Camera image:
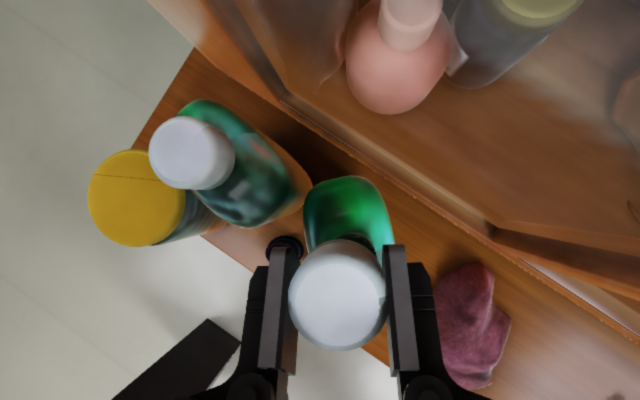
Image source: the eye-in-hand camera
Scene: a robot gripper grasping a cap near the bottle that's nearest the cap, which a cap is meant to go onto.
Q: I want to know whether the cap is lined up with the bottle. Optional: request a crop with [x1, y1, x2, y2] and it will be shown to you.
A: [270, 210, 430, 370]
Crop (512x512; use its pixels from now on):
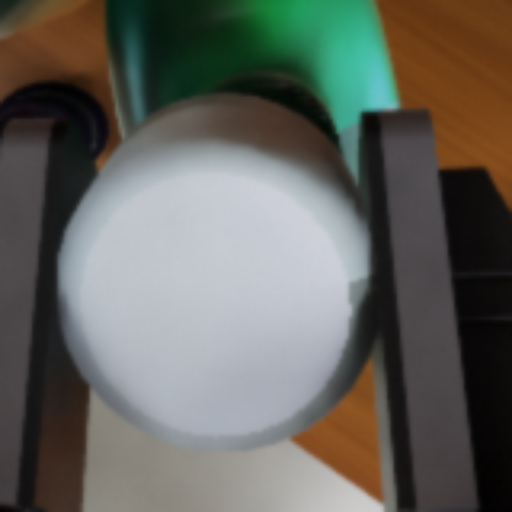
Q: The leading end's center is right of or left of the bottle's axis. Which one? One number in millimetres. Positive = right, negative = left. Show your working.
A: Leading end at (226, 228), bottle at (260, 179)
Gap along the axis ≈ 17.4 mm
Pushed straight on, it lands at (230, 197)
Its miss has a component of 29.5 px left
Scale that way ≈ 7.86 px/mm
Offset = 29.5 / 7.86 = 3.8 mm
=> -3.8
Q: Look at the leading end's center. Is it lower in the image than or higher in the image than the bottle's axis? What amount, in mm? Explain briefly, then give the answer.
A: Leading end at (226, 228), bottle at (260, 179)
Gap along the axis ≈ 17.4 mm
Pushed straight on, it lands at (230, 197)
Its miss has a component of 18.5 px down in the image
Scale that way ≈ 7.82 px/mm
Offset = 18.5 / 7.82 = 2.4 mm
=> lower, 2.4 mm
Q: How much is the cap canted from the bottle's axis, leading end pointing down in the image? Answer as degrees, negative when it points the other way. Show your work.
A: Leading end at (226, 228)
20 mm back along its center line: (216, 290)
If it were straight, that would be at (221, 277)
The difference has a component of 13.6 px down in the image
At about 10.43 px/mm, that's 13.6 / 10.43 = 1.3 mm
Its back end leans asin(1.3 / 20) = 4° that way, so its leading end points up in the image
=> -4
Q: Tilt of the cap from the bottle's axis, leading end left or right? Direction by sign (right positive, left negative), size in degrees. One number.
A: 1
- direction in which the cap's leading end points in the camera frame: [0.11, -0.07, 0.99]
